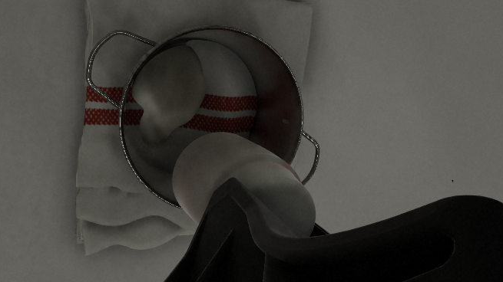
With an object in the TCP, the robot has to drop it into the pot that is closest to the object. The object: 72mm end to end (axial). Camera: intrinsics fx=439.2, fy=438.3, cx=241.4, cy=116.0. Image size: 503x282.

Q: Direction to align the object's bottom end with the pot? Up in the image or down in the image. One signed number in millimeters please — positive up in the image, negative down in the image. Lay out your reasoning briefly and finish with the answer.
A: Leading end at [219, 177], pot at [216, 121]
Gap along the axis ≈ 11.3 mm
Pushed straight in, it lands at [213, 171]
Its miss has a component of 49.8 px down in the image
Scale that way ≈ 1.95 px/mm
Offset = 49.8 / 1.95 = 25.5 mm
=> 25.5

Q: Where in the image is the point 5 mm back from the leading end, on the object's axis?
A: [221, 180]

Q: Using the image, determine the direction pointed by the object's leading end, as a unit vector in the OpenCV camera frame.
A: [-0.28, -0.15, 0.95]

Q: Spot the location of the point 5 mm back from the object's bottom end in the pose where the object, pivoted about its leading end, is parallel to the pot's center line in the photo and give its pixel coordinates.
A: [221, 180]

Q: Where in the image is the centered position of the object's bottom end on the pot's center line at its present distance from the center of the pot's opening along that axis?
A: [222, 125]
